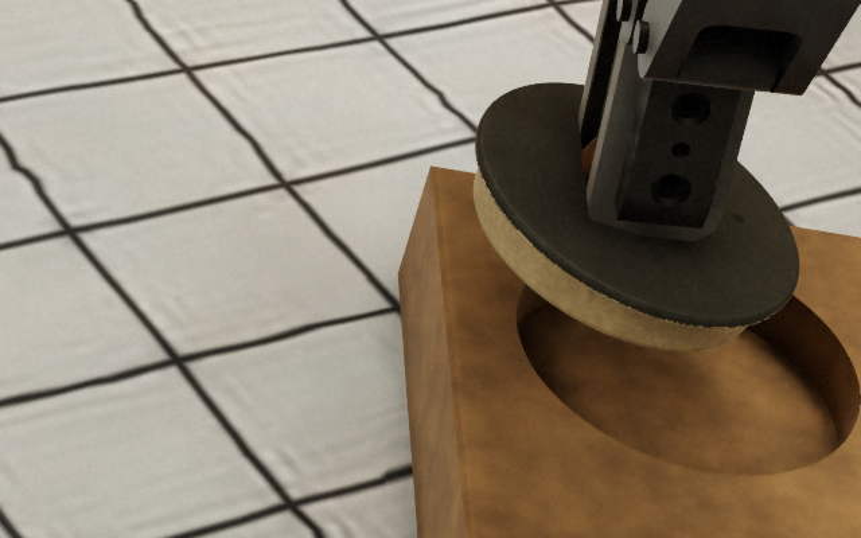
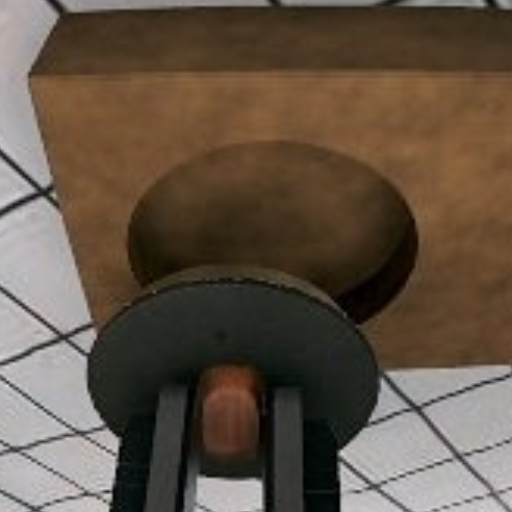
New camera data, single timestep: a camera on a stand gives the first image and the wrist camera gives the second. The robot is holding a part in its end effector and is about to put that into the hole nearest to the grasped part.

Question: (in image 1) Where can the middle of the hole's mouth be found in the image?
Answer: [689, 352]
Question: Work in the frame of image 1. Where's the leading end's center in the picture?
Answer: [612, 245]
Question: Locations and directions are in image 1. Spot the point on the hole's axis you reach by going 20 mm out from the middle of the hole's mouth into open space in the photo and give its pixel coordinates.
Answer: [724, 262]
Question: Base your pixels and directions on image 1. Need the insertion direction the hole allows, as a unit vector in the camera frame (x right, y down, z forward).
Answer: [-0.24, 0.77, 0.59]
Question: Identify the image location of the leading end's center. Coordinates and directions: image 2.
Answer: [234, 358]
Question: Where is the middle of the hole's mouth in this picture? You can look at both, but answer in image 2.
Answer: [272, 258]
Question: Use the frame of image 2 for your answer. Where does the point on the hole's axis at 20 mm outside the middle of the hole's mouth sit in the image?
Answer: [271, 334]
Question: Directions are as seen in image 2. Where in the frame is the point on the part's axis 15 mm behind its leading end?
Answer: [231, 411]
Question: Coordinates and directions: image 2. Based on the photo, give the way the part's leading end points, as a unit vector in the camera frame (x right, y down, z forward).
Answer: [0.04, -0.49, 0.87]
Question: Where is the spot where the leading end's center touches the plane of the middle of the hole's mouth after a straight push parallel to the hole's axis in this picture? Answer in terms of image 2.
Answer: [236, 309]
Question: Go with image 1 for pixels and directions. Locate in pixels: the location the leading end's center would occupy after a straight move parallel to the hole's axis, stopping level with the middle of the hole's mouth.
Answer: [590, 307]
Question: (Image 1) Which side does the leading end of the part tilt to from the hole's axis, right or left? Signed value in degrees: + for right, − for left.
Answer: -9
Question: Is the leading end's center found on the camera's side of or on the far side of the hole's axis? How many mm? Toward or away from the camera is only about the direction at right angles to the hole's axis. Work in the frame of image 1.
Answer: 2.2 mm to the far side
